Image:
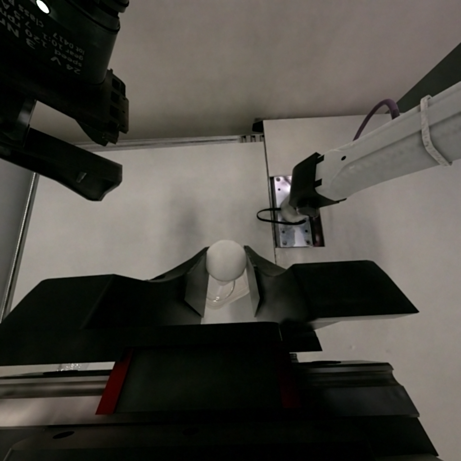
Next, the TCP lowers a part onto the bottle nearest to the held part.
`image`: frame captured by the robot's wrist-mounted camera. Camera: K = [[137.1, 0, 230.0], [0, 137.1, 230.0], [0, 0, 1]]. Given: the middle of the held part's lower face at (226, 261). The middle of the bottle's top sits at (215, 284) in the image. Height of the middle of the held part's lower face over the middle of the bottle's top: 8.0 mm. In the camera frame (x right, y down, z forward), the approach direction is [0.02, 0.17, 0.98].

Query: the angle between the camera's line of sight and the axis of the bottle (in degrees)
14 degrees

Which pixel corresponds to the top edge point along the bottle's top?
(215, 266)

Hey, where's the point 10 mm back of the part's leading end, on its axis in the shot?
(225, 259)

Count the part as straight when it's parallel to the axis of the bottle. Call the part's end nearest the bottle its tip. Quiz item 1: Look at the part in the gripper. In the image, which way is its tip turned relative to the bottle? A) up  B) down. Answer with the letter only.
B

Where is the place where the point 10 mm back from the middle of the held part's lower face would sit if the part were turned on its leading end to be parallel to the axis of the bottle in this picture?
(225, 261)

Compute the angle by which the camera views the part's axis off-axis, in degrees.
11 degrees

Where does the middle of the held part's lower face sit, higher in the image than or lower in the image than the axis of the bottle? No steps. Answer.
Higher

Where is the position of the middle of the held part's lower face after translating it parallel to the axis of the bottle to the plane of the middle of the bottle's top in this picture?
(226, 260)
